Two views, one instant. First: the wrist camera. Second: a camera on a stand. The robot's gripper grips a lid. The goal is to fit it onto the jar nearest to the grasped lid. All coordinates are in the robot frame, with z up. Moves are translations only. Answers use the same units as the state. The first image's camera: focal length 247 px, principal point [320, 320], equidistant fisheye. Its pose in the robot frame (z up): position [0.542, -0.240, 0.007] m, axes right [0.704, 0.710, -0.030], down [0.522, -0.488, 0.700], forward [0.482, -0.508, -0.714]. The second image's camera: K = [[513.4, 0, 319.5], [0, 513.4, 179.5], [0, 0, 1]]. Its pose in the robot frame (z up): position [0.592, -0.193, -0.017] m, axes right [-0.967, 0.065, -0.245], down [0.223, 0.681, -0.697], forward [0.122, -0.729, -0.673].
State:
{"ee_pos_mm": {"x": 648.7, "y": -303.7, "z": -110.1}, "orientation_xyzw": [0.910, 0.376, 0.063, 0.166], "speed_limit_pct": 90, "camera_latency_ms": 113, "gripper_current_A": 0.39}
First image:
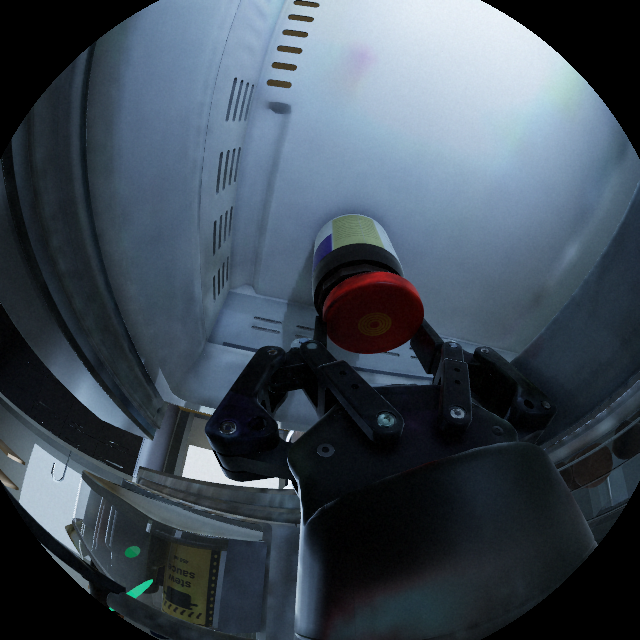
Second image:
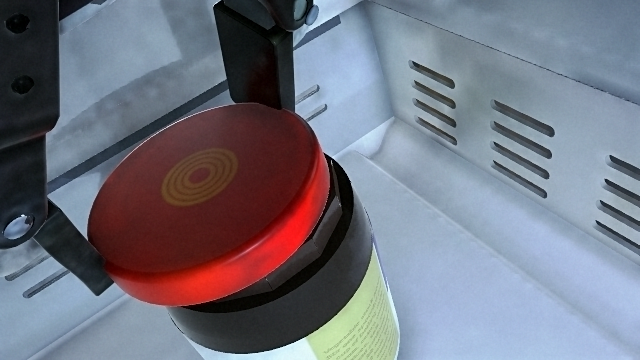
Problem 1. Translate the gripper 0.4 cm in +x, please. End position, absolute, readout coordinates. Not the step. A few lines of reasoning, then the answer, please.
Now at {"x": 648.7, "y": -303.7, "z": -110.1}
Move by {"x": 4.0, "y": 0.0, "z": 0.0}
x: 648.7 + 4.0 = 652.7
y: -303.7 + 0.0 = -303.7
z: -110.1 + 0.0 = -110.1
Final answer: {"x": 652.7, "y": -303.7, "z": -110.1}
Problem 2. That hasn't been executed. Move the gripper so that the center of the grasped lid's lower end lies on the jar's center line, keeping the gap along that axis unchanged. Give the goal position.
{"x": 644.5, "y": -308.6, "z": -110.1}
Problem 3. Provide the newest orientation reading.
[0.910, 0.376, 0.063, 0.166]
